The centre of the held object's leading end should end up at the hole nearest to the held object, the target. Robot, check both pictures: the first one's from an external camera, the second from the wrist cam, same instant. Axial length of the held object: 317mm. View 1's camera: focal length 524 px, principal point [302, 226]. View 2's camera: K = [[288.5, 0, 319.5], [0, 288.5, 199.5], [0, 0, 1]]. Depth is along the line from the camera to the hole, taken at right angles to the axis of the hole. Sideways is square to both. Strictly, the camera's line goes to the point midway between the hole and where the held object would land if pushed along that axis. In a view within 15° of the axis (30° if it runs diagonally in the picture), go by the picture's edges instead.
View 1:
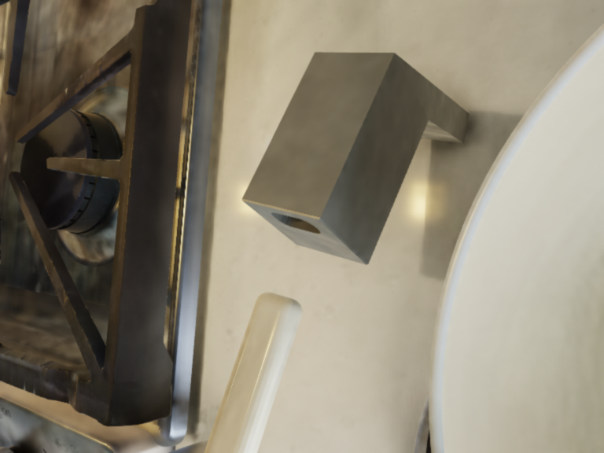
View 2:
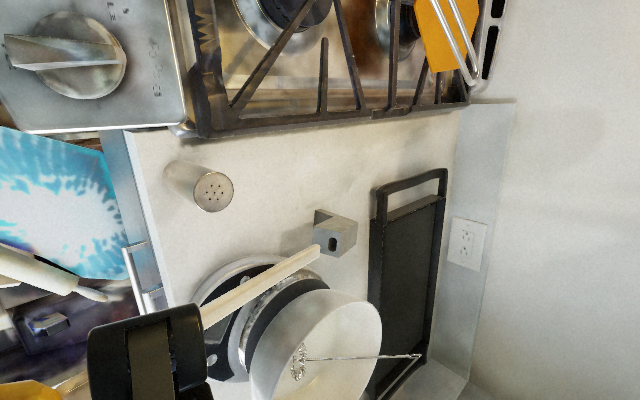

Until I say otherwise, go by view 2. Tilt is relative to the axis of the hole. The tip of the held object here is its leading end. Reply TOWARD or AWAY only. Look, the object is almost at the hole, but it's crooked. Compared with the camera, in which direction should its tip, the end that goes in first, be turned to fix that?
AWAY

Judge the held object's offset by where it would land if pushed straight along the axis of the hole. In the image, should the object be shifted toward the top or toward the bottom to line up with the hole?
Toward the bottom

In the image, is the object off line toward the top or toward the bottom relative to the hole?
Toward the top

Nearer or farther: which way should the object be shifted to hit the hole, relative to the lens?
Nearer
